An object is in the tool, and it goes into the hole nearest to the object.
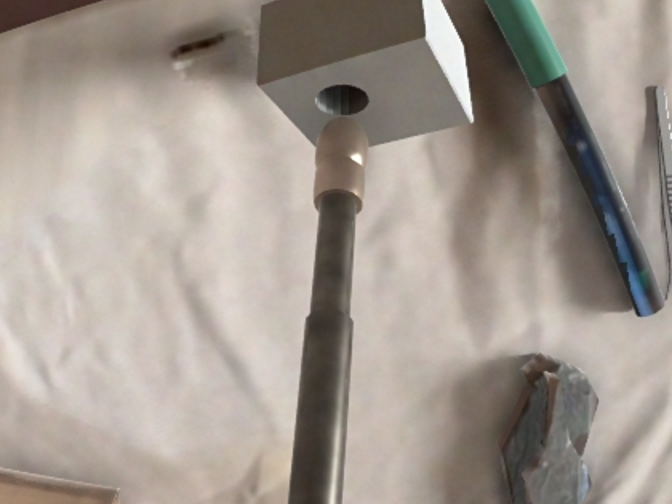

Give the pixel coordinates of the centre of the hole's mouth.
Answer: [342, 100]
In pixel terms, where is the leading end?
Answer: [343, 127]
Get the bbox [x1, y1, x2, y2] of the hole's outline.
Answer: [315, 84, 368, 115]
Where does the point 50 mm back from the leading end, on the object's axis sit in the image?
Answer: [331, 291]
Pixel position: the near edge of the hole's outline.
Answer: [341, 84]
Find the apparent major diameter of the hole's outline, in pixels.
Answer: 53 px
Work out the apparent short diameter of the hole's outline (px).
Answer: 31 px
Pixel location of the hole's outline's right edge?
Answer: [369, 100]
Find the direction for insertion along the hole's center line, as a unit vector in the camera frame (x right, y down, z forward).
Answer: [0.01, -0.93, 0.36]
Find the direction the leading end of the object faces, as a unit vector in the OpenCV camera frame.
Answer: [0.08, -0.84, 0.53]
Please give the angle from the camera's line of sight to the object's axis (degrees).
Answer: 45°
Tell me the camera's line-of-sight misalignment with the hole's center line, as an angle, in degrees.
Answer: 54°
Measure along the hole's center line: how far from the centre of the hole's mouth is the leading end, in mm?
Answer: 7 mm
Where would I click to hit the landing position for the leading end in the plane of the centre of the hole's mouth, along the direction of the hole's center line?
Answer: [343, 107]
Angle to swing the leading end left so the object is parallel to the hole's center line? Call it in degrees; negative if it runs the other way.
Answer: 4
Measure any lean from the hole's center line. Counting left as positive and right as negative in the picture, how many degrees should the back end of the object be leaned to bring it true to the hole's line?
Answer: -4°
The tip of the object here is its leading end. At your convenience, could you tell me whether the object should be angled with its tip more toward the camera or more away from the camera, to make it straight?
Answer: Toward
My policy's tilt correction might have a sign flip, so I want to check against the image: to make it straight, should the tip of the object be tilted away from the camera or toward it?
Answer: The tip should be tilted toward the camera.
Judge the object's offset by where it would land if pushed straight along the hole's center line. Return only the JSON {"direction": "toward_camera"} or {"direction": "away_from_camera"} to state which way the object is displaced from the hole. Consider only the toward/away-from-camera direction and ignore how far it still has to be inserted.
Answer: {"direction": "away_from_camera"}
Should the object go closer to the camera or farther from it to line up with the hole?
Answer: Closer
